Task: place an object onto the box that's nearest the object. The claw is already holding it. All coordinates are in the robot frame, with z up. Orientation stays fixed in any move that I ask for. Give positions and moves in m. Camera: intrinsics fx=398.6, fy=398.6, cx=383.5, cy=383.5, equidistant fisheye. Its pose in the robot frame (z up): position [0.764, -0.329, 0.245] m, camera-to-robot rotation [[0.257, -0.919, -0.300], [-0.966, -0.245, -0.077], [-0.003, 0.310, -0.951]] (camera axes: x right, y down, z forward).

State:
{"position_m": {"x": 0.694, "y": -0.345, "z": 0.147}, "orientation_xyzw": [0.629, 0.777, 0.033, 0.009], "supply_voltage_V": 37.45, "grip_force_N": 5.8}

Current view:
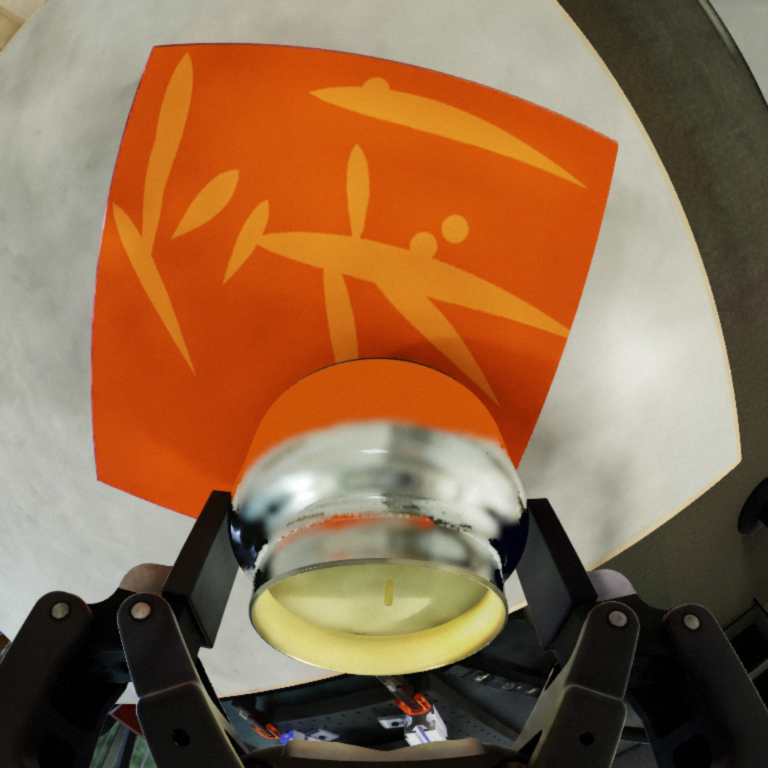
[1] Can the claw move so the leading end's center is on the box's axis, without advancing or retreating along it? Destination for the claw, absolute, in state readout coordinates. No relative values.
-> {"x": 0.728, "y": -0.356, "z": 0.147}

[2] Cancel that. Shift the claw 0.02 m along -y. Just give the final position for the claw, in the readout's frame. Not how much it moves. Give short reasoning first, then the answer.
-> Now at {"x": 0.694, "y": -0.345, "z": 0.147}
Move by {"x": 0.000, "y": -0.020, "z": 0.000}
x: 0.694 + 0.000 = 0.694
y: -0.345 - 0.020 = -0.365
z: 0.147 + 0.000 = 0.147
Final answer: {"x": 0.694, "y": -0.365, "z": 0.147}
